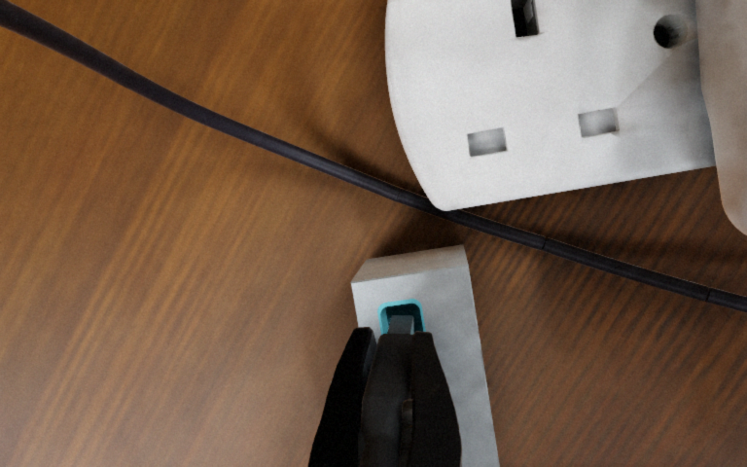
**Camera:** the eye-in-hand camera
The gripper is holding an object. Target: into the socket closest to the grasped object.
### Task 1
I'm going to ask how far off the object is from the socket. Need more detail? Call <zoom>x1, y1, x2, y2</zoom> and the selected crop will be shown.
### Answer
<zoom>260, 217, 510, 467</zoom>
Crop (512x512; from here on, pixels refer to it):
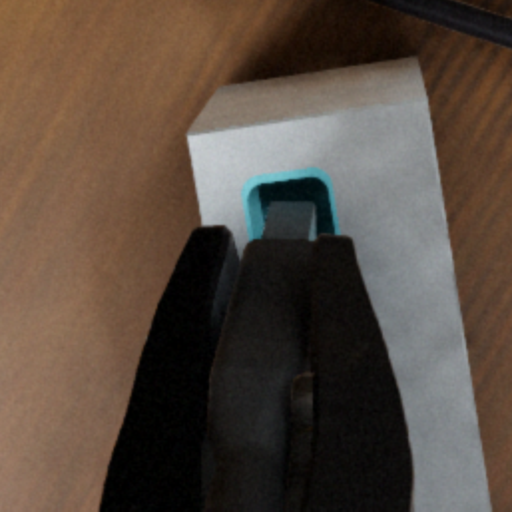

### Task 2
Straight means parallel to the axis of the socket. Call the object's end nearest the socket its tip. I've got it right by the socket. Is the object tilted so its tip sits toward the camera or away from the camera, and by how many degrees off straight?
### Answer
Tip toward the camera, 10°

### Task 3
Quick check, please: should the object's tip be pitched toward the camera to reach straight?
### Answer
No
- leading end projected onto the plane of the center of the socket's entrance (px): [295, 252]
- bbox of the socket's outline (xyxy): [244, 174, 349, 330]
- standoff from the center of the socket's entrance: 2.3 mm

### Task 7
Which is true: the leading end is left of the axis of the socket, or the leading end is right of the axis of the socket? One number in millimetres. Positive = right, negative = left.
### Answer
-0.2
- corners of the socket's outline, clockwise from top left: [244, 186], [325, 174], [349, 319], [269, 330]
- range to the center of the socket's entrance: 14.5 cm

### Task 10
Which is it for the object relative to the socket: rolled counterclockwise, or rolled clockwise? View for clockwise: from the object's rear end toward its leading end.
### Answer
clockwise

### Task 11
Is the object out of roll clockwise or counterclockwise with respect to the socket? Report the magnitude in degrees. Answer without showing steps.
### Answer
clockwise, 9°

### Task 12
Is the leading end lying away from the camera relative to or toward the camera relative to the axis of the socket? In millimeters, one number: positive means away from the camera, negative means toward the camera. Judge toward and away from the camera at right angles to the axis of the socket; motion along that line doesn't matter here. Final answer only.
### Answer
0.0
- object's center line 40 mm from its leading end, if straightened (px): [263, 409]
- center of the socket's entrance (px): [297, 252]
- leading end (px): [293, 258]
